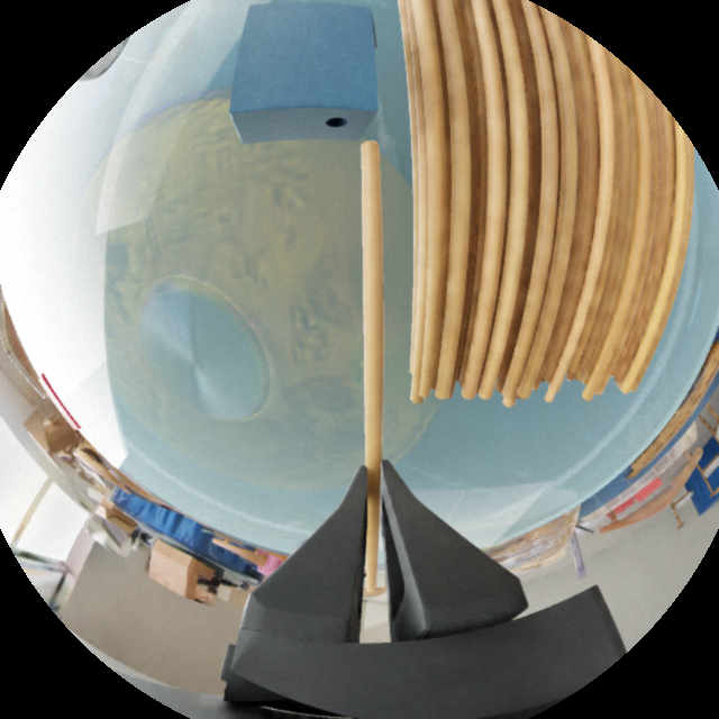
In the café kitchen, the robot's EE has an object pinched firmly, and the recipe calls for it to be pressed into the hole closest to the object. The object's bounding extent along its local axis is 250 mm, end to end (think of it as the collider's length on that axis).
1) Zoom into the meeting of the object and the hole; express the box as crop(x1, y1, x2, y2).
crop(300, 100, 440, 240)
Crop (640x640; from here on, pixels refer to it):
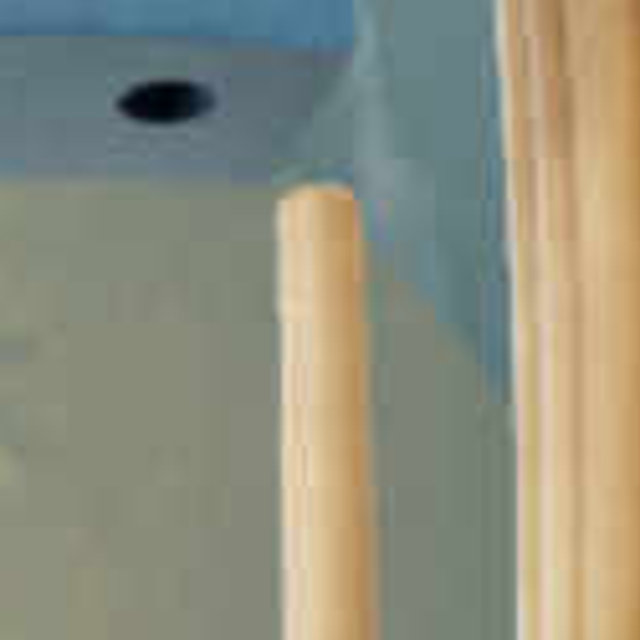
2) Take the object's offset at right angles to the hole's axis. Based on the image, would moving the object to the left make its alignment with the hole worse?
No
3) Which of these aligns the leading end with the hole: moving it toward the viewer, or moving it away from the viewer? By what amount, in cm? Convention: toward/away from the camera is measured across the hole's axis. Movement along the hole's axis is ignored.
away, 0.06 cm
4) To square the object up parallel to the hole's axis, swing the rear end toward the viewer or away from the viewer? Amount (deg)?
0°
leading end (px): (319, 194)
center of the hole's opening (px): (167, 102)
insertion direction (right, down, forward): [-0.02, -0.94, -0.35]
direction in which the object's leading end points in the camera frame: [-0.02, -0.93, -0.36]
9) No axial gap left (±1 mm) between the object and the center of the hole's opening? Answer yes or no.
no
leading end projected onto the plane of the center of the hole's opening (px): (315, 95)
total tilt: 0°
